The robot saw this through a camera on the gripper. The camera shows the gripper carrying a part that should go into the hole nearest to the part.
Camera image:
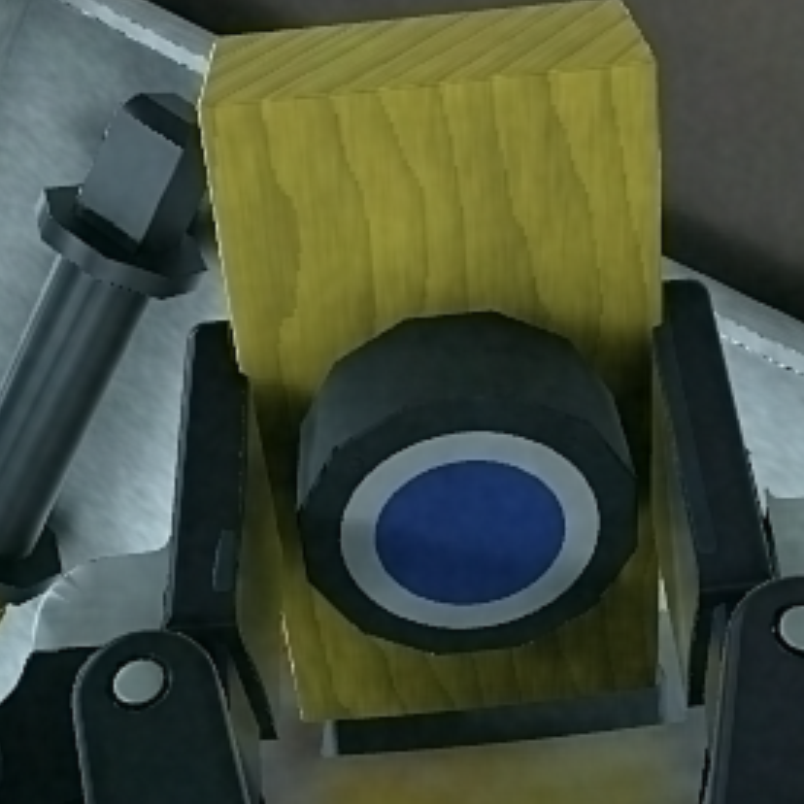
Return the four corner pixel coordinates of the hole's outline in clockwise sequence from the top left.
(329, 694), (659, 662), (687, 720), (320, 756)
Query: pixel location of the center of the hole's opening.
(500, 710)
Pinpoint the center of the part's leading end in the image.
(475, 656)
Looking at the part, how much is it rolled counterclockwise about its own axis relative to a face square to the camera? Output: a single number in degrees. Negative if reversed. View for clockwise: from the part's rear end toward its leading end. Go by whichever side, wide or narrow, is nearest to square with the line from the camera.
1
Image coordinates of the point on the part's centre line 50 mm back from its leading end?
(444, 294)
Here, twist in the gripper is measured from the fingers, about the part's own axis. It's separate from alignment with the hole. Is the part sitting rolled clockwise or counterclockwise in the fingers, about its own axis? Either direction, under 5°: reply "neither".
neither
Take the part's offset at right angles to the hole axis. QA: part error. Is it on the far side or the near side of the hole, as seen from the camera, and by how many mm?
Far side, 1.9 mm
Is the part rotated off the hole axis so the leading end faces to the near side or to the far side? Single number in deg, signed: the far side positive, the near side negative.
24
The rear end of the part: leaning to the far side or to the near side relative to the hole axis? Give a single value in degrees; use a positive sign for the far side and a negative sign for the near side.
-24
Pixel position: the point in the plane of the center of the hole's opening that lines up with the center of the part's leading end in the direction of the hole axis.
(479, 706)
